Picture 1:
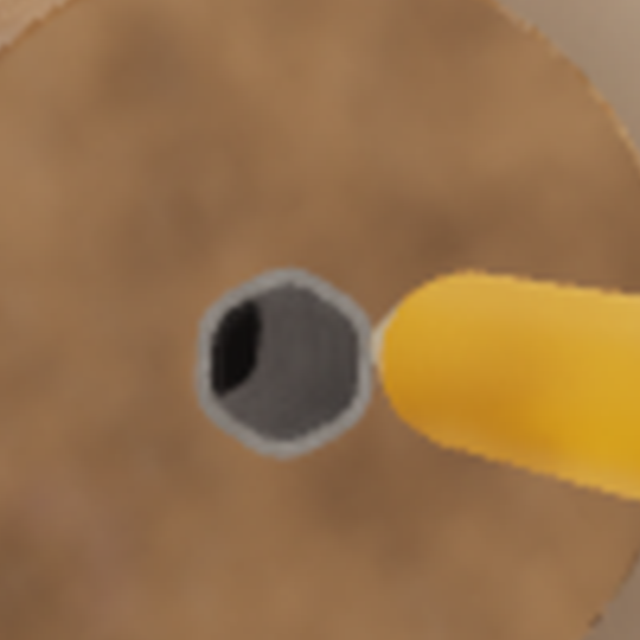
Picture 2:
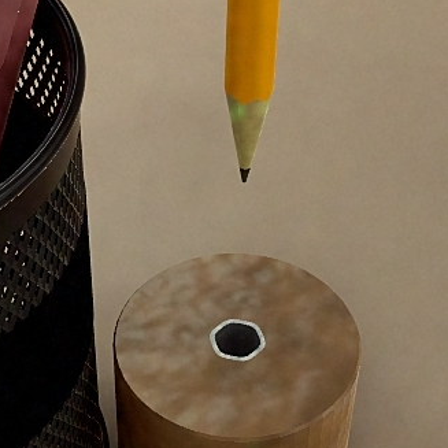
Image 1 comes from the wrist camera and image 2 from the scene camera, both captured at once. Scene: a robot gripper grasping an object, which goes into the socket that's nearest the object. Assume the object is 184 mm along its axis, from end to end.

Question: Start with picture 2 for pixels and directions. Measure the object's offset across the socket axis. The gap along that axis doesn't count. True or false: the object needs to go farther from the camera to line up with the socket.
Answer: False
